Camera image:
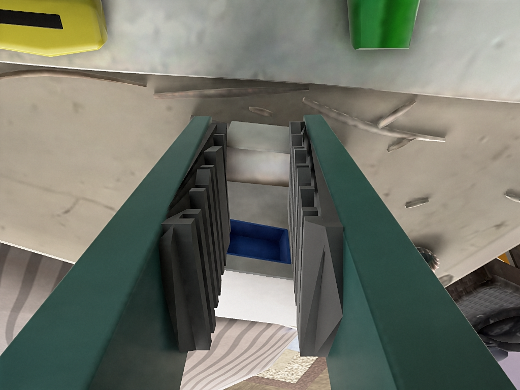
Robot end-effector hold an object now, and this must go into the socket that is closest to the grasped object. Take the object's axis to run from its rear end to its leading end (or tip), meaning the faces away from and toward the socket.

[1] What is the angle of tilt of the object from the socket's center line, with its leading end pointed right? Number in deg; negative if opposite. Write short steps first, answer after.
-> Leading end at (260, 170)
10 mm back along its center line: (261, 136)
If it were straight, that would be at (272, 137)
The difference has a component of 10.5 px left
At about 4.35 px/mm, that's 10.5 / 4.35 = 2.4 mm
Its rear end leans asin(2.4 / 10) = 14° that way, so its leading end points right
=> 14

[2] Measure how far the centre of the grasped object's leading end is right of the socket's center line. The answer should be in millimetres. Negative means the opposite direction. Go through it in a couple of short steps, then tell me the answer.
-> Leading end at (260, 170), socket at (254, 240)
Gap along the axis ≈ 25.6 mm
Pushed straight in, it lands at (238, 236)
Its miss has a component of 16.7 px left
Scale that way ≈ 3.36 px/mm
Offset = 16.7 / 3.36 = 5.0 mm
=> -5.0

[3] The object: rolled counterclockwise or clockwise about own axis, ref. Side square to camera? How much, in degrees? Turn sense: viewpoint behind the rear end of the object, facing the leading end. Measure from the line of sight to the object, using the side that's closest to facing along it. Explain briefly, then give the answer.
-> Across its leading end, its midline runs from (225, 167) to (297, 173)
Square to the camera, that would run from (224, 170) to (297, 170)
So it's rolled about 7° clockwise
=> clockwise, 7°

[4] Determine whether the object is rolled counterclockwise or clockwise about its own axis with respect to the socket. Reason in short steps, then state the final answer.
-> Across its leading end, its midline runs from (225, 167) to (297, 173)
Matched to the socket, that would run from (224, 170) to (297, 170)
So it's rolled about 8° clockwise
=> clockwise

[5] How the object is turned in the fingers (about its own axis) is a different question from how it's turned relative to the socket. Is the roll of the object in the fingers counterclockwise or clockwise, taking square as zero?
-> clockwise

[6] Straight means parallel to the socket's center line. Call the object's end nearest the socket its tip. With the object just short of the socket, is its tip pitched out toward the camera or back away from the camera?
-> Back away from the camera
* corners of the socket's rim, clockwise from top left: (223, 219), (285, 230), (287, 262), (220, 251)
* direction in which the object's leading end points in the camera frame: [-0.01, 0.73, 0.68]
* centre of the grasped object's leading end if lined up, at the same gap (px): (280, 174)
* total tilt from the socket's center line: 15°
